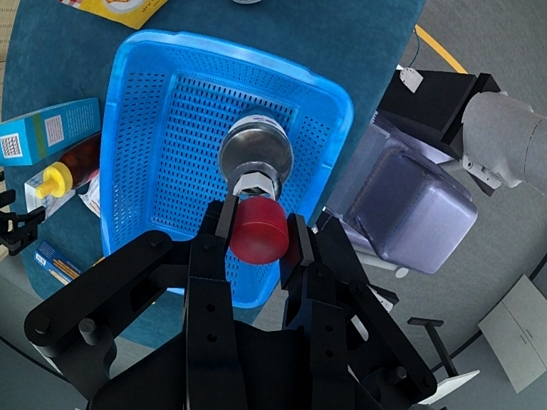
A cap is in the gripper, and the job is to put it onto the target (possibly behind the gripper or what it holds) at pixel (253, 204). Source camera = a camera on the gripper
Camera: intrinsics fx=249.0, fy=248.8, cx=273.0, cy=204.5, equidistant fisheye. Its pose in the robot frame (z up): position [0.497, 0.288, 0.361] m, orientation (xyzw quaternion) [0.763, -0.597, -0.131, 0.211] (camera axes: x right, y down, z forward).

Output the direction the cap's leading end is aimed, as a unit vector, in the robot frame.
[0.07, 0.00, -1.00]
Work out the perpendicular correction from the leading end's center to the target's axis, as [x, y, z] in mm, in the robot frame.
[6.8, 4.4, 0.0]
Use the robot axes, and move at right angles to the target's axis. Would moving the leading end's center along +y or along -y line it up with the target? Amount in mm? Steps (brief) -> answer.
Move right ≈ -2.8 mm, along [0.21, -0.98, 0.00]
Move to the far side ≈ -7.6 mm, along [-0.98, -0.21, 0.00]
y: -2.8 × -0.98 + -7.6 × -0.21 = 4.3 mm
Answer: +y, 4.3 mm
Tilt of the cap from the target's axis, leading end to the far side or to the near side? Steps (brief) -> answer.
Leading end at (258, 219)
20 mm back along its center line: (258, 244)
If it were straight, that would be at (259, 242)
The difference has a component of 2.4 px to the far side
At about 1.66 px/mm, that's 2.4 / 1.66 = 1.4 mm
Its back end leans asin(1.4 / 20) = 4° that way, so its leading end points to the near side
Answer: Near side
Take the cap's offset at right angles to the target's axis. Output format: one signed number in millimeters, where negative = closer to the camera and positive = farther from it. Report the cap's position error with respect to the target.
7.6
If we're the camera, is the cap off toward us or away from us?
away from us
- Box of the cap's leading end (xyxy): [232, 196, 286, 240]
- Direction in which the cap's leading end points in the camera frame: [-0.04, -0.54, 0.84]
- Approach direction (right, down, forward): [-0.05, -0.48, 0.88]
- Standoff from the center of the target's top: 3.5 mm
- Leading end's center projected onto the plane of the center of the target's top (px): (258, 216)
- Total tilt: 4°
